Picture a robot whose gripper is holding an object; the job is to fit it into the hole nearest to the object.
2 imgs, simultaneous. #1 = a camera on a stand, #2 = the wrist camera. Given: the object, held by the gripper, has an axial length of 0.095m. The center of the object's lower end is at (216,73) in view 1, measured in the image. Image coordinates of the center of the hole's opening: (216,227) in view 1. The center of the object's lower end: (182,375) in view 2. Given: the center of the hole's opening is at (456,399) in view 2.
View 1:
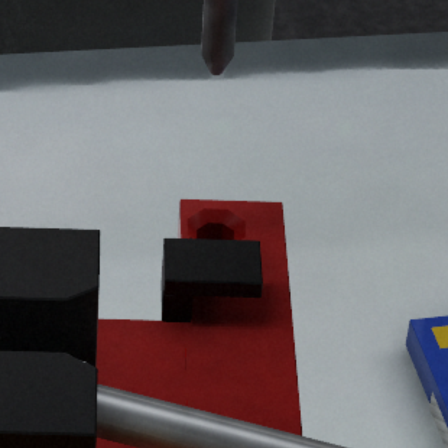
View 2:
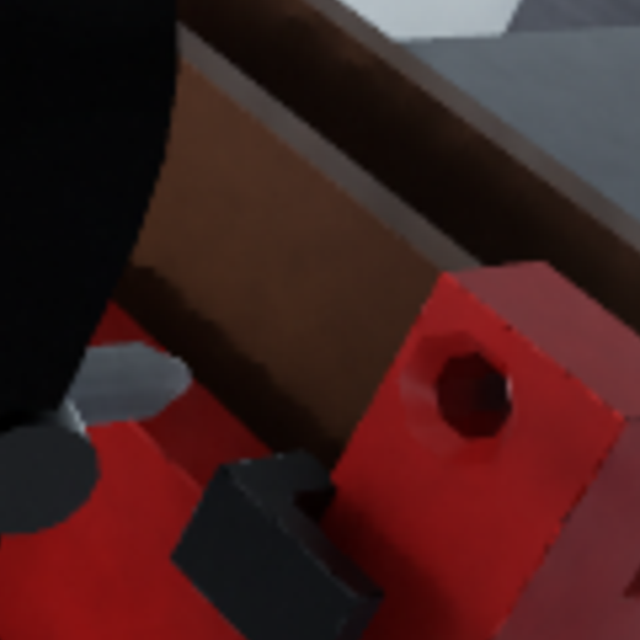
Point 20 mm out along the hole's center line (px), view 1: (223,148)
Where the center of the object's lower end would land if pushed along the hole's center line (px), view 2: (466,335)
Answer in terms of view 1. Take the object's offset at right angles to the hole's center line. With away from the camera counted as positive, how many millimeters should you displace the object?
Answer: -5.2 mm
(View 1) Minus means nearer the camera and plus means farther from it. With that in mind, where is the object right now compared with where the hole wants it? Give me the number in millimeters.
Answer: +5.2 mm
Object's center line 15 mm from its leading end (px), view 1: (220,7)
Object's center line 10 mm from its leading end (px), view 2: (87,386)
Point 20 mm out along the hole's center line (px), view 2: (294,424)
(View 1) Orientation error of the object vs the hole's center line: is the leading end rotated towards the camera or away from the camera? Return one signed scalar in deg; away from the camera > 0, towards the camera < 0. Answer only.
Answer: 0
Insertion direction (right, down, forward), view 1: [-0.04, 0.76, 0.65]
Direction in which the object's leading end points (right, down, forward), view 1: [-0.02, 0.76, 0.65]
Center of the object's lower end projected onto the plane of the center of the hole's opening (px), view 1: (205,209)
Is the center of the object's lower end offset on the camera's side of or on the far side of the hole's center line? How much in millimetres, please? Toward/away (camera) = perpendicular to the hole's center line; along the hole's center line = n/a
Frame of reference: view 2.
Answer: Camera's side, 2.4 mm
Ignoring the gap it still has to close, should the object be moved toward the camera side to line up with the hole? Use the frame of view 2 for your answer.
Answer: No
